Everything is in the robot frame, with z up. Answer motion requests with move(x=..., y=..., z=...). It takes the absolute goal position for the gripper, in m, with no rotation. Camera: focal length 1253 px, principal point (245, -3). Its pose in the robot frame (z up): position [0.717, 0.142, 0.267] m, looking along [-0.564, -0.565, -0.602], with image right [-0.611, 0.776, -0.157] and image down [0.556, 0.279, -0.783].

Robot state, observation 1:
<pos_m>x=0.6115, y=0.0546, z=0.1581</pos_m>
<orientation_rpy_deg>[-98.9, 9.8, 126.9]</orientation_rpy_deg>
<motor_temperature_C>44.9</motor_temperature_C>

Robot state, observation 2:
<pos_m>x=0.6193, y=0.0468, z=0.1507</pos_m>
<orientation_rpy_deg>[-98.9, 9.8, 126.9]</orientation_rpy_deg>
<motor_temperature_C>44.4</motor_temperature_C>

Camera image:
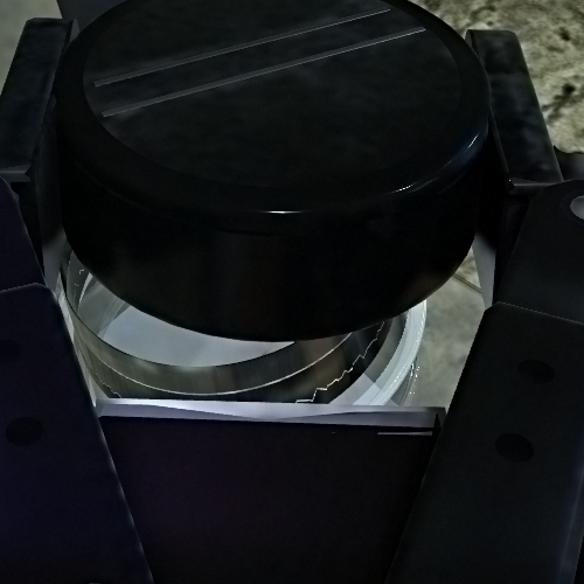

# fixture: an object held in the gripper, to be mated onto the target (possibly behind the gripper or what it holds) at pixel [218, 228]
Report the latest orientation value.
[-98.9, 9.8, 126.9]
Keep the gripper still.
move(x=0.6193, y=0.0468, z=0.1507)
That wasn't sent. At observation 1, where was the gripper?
x=0.6115, y=0.0546, z=0.1581
